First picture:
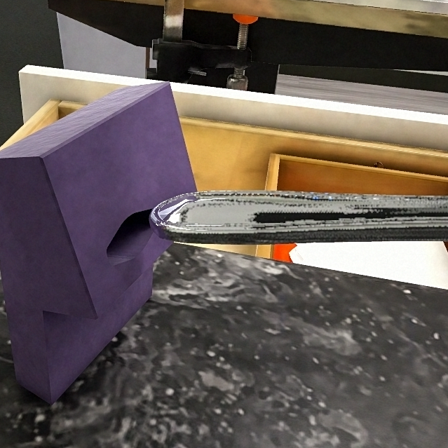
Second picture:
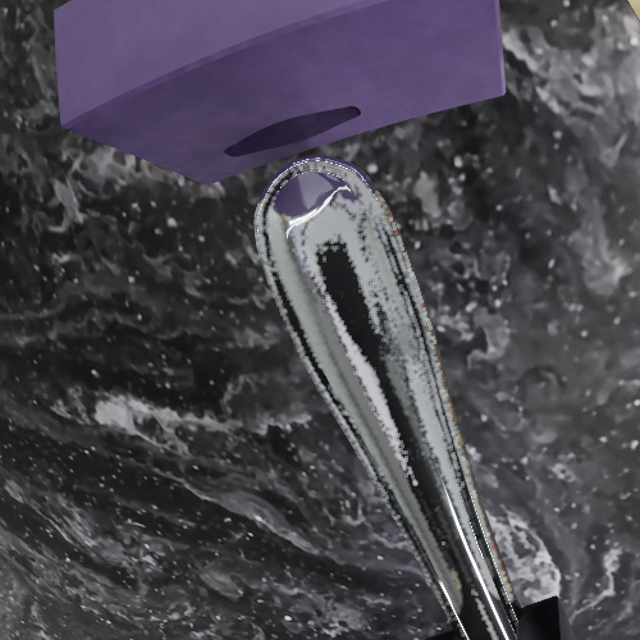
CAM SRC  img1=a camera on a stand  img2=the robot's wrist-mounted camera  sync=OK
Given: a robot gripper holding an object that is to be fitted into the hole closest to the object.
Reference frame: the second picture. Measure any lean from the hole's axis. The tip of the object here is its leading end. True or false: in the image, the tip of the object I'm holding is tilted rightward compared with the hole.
False
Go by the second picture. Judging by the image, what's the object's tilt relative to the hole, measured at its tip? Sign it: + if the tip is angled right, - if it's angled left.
-8.7°
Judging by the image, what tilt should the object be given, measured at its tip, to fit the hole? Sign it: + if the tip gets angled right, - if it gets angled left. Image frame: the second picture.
8.7°
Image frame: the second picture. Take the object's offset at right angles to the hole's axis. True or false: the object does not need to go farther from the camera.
False
